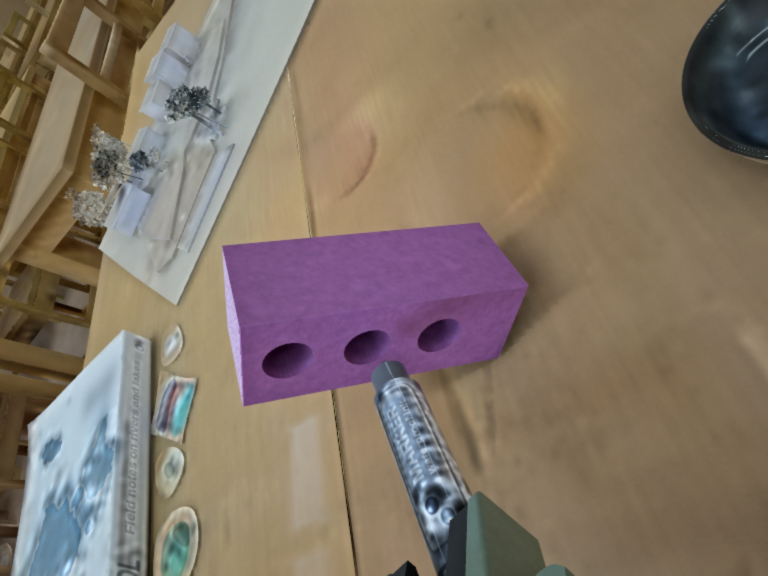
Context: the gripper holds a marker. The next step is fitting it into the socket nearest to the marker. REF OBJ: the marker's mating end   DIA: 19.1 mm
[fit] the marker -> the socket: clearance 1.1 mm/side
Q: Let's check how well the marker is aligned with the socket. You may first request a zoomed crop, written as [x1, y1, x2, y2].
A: [280, 310, 530, 560]
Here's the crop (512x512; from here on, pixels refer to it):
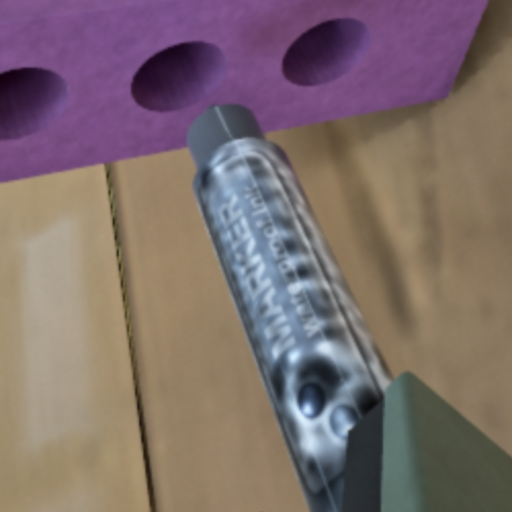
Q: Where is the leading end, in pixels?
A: [211, 107]
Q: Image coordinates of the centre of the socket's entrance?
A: [179, 77]
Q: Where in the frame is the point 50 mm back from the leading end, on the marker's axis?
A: [294, 304]
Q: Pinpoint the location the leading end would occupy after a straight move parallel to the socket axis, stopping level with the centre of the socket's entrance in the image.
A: [195, 71]
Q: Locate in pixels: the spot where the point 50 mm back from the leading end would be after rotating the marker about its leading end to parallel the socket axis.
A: [307, 325]
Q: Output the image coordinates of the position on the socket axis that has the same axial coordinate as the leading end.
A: [195, 114]
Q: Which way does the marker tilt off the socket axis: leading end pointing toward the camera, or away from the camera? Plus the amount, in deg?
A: away, 9°
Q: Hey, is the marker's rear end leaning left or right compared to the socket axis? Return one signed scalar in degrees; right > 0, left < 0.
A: -1
